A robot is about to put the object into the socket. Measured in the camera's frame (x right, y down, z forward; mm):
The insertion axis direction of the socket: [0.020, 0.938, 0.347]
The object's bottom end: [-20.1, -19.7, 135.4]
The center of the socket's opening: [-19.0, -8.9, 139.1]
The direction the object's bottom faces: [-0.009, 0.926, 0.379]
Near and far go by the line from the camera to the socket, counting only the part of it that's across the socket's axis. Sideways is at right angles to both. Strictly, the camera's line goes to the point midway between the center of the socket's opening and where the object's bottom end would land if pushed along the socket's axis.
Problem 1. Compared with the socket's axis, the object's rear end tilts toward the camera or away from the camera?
toward
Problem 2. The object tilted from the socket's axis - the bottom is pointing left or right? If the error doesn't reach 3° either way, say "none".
none
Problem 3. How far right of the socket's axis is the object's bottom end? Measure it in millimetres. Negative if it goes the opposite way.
-0.9
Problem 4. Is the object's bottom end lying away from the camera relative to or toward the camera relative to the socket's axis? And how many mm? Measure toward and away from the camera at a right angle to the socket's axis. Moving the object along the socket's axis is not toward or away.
away, 0.4 mm
